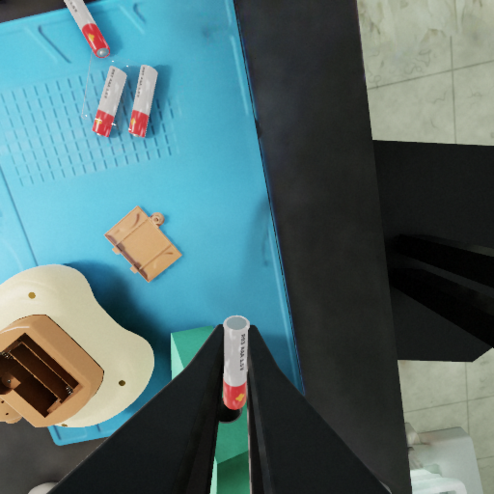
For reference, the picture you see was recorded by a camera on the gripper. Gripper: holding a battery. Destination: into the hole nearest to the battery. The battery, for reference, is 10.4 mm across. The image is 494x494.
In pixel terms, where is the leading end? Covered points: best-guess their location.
(234, 400)
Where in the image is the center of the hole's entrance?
(226, 409)
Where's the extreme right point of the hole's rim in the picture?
(241, 409)
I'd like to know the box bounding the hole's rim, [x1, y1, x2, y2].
[211, 397, 241, 422]
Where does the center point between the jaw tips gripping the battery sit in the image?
(236, 336)
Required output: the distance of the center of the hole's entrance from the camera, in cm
15.2 cm
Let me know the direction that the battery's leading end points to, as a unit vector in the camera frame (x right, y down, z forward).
[-0.03, 0.93, 0.38]
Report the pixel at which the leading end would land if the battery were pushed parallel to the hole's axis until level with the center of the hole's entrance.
(233, 426)
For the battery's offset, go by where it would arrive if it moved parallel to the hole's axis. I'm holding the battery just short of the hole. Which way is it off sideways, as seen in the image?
Right.
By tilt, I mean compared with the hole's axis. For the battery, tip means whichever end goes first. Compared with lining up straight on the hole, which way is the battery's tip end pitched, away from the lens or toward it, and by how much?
Away from the lens, 10.7°
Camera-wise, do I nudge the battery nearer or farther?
farther
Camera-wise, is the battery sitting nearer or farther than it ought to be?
nearer
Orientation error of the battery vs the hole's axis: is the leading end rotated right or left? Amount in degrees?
0.6° right
